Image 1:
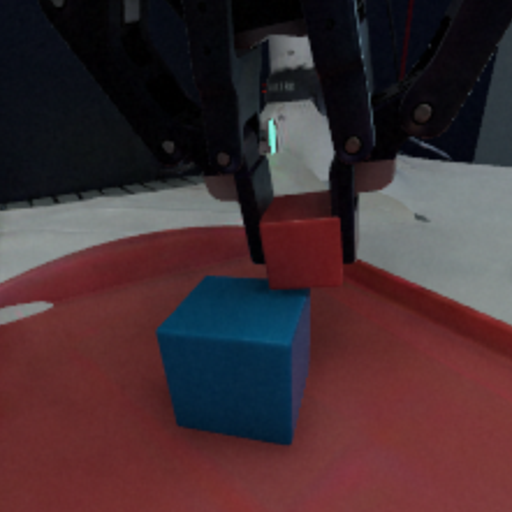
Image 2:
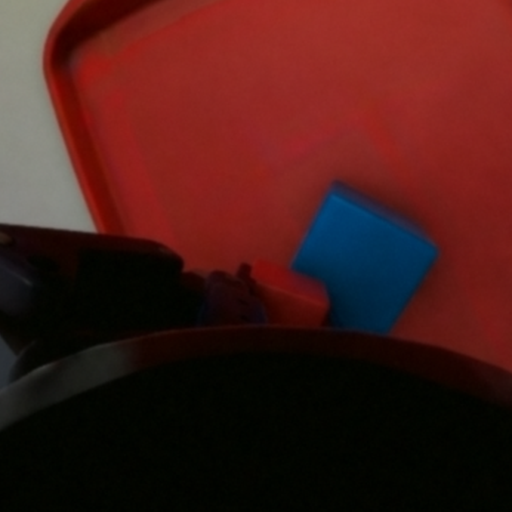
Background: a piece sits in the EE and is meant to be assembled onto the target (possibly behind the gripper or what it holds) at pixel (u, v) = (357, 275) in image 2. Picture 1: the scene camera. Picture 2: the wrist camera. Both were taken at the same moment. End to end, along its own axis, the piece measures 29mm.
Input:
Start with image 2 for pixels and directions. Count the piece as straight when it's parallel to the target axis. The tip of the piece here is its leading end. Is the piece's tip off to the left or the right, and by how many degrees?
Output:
The left, 6°
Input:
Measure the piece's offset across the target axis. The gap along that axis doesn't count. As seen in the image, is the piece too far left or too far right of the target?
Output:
Too far left
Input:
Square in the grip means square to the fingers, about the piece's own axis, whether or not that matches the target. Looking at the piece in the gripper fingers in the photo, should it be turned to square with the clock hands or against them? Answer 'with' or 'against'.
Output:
with
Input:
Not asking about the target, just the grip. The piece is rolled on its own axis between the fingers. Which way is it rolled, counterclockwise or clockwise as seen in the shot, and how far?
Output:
Counterclockwise, 8°
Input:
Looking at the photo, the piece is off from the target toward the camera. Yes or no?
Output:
No
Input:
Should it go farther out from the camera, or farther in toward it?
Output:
Farther in toward the camera, 15.8 mm.
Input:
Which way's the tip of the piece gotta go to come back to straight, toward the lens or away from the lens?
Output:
Toward
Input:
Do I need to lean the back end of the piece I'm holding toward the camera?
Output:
No.
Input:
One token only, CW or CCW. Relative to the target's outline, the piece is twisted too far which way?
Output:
CCW
